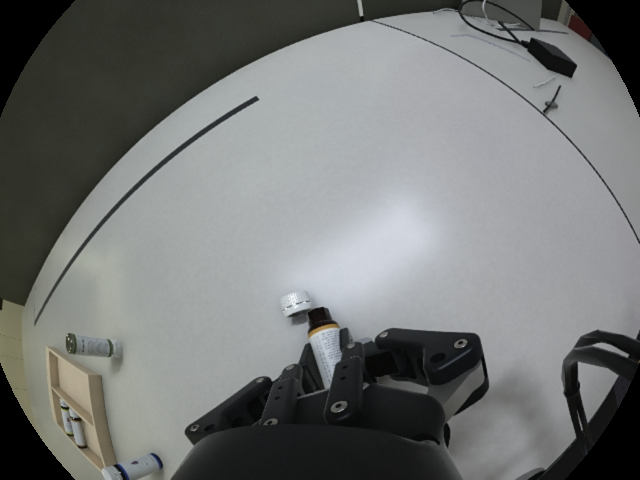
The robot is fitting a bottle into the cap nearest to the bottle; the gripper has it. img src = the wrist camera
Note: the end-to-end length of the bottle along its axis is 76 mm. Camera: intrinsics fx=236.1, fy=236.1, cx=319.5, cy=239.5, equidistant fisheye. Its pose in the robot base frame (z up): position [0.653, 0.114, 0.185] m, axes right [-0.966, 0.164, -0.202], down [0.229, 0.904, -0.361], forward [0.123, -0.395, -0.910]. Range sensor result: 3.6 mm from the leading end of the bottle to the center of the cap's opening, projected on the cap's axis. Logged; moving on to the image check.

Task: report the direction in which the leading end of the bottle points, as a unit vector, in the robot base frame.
[0.21, -0.94, -0.29]
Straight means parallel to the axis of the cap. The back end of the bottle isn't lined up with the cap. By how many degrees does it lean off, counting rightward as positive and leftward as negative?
-2°
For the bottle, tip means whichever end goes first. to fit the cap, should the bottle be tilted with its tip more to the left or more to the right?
left
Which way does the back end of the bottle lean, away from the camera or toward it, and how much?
Toward the camera, 17 degrees.
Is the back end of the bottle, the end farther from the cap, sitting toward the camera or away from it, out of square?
Toward the camera
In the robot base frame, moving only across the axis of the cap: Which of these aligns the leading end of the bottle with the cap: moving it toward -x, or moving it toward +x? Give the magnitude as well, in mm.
+x, 11.8 mm
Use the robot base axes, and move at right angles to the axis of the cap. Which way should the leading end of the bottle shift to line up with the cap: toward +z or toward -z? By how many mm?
Hard to tell from this view: probably between 1.0 mm -z and 11.0 mm +z. A closer look or another angle would help.
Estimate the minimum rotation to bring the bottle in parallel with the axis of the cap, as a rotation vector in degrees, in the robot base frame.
[-16, -3, -2]
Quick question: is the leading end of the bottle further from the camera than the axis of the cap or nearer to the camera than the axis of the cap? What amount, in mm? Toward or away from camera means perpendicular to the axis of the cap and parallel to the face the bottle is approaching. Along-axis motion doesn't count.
Unclear from this view: somewhere between 14.0 mm nearer and 6.0 mm further. I'd look again from closer, or from another side.
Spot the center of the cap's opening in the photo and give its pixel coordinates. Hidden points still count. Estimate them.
[299, 313]
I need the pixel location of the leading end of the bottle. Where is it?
[317, 312]
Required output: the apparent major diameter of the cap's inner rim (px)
25 px
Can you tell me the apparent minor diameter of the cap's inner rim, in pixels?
4 px
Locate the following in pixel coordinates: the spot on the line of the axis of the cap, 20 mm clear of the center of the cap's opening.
[308, 338]
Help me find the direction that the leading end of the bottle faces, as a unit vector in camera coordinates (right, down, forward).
[-0.30, -0.69, 0.66]
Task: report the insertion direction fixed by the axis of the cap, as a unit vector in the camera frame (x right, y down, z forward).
[-0.34, -0.85, 0.41]
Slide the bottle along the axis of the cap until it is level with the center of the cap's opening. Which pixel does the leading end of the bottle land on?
[315, 308]
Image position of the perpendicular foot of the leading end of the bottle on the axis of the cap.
[301, 317]
